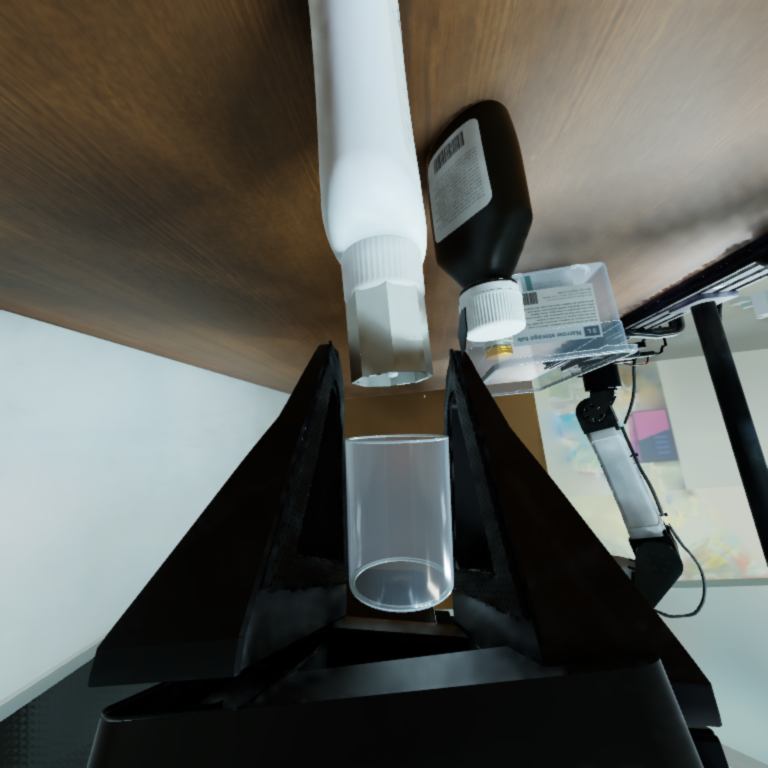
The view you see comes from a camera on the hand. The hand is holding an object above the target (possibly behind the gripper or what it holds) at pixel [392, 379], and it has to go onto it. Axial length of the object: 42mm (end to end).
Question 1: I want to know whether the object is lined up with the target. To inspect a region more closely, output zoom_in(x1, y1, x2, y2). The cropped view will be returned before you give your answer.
zoom_in(180, 300, 570, 690)
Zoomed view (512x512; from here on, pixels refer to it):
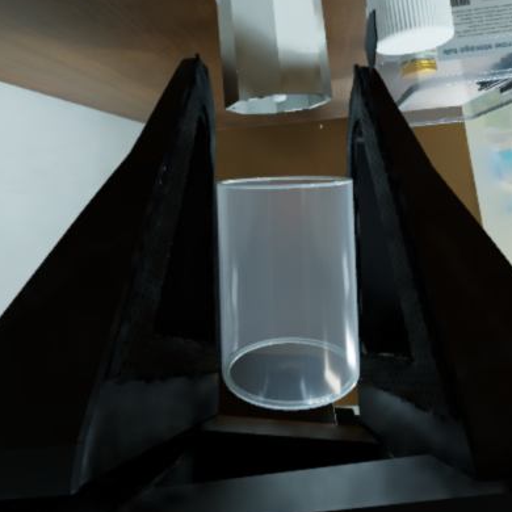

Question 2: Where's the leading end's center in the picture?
(284,179)

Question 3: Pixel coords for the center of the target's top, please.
(279,104)

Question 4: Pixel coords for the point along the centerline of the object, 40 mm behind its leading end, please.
(290,363)

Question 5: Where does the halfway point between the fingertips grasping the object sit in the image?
(280,75)

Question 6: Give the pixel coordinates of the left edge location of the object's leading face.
(217,181)

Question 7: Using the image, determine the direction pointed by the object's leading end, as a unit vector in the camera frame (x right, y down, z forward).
[-0.03, -0.99, 0.11]

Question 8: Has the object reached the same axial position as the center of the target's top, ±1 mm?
no

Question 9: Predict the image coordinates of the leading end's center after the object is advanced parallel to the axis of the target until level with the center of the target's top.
(276,104)

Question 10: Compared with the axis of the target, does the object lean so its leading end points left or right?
right

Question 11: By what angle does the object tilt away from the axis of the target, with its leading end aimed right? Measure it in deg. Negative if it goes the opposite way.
3.6

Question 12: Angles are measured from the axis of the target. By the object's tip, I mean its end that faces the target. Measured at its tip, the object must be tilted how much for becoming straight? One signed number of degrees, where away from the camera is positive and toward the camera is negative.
+2.9°

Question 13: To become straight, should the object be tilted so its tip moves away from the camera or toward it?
It should be tilted so its tip moves away from the camera.

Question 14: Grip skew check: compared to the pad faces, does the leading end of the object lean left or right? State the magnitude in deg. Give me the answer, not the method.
left, 1.3°
